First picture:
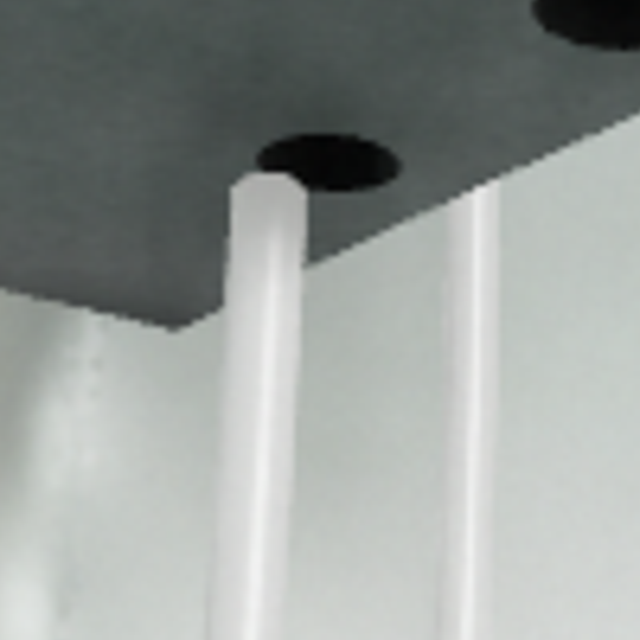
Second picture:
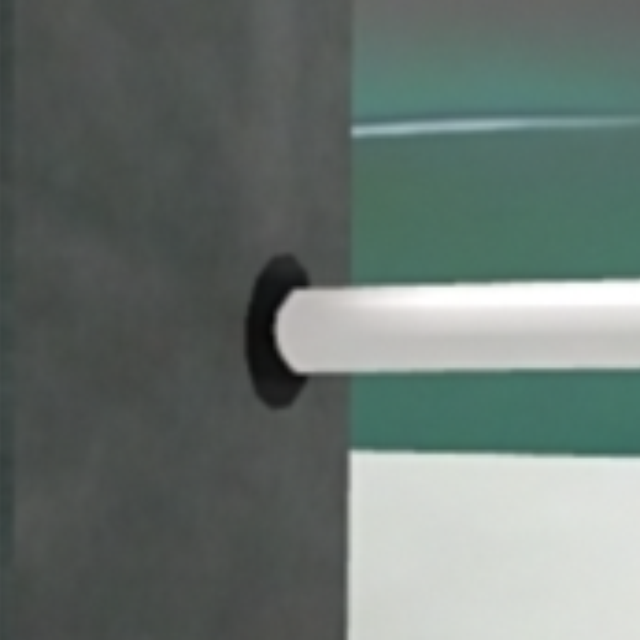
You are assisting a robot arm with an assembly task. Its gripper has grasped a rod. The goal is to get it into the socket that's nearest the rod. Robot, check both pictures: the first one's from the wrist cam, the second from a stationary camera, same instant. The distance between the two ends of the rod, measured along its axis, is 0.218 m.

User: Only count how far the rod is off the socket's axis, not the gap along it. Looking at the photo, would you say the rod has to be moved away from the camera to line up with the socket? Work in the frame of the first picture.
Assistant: Yes
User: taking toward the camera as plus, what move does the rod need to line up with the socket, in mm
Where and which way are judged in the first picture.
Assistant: -2.9 mm
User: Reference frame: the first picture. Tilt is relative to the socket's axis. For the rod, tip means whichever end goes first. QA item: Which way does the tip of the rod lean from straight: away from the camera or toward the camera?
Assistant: The tip leans 4° away from the camera.
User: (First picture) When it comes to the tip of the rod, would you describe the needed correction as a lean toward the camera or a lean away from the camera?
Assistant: Toward
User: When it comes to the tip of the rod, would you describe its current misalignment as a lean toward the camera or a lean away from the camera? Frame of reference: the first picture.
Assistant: Away
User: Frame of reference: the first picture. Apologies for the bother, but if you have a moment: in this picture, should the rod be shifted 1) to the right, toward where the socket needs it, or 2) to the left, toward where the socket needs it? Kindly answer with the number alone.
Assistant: 1
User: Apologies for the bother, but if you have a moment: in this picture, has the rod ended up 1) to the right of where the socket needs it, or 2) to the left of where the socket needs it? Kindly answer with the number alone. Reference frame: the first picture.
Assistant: 2
